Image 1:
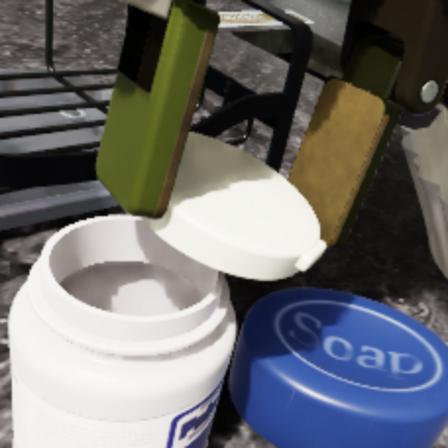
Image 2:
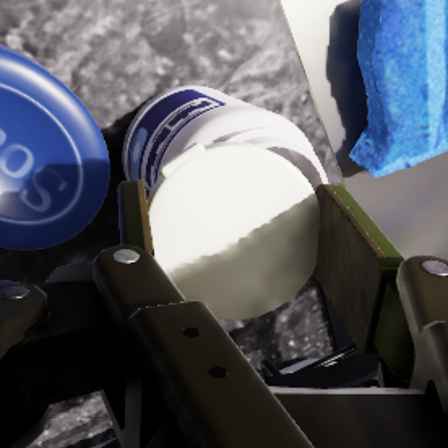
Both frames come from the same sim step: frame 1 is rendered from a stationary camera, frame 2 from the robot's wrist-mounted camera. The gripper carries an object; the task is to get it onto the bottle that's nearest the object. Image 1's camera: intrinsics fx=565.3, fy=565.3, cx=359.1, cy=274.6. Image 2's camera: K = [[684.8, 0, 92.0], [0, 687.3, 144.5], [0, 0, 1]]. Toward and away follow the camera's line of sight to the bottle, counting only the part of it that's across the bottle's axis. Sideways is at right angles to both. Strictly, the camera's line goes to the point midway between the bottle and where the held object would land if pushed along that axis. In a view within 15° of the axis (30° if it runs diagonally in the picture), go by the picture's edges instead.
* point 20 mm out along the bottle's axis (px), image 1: (148, 182)
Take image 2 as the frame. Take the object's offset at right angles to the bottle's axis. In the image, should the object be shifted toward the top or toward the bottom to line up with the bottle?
Toward the top
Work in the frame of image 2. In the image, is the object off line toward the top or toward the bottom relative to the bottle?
Toward the bottom
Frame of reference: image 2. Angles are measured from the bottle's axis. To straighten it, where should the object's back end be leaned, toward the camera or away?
It should be leaned away from the camera.
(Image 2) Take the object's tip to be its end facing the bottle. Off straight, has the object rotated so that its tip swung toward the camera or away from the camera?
Away from the camera
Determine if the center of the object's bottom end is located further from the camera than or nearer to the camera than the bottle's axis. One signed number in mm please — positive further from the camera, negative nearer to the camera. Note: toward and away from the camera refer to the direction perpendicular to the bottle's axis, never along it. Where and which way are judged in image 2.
-13.7
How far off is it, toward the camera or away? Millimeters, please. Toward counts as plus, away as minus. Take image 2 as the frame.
+13.7 mm
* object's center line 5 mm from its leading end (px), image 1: (230, 196)
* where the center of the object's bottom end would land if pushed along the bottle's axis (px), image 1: (212, 254)
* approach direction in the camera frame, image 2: [-0.24, -0.23, 0.94]
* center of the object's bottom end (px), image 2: (228, 226)
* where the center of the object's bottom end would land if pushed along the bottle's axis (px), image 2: (210, 212)
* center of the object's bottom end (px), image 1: (221, 214)
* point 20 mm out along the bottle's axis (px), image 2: (307, 233)
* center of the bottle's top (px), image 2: (268, 207)
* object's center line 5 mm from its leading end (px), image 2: (232, 232)
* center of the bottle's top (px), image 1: (138, 262)
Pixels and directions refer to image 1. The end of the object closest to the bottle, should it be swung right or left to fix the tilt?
It should be swung right.
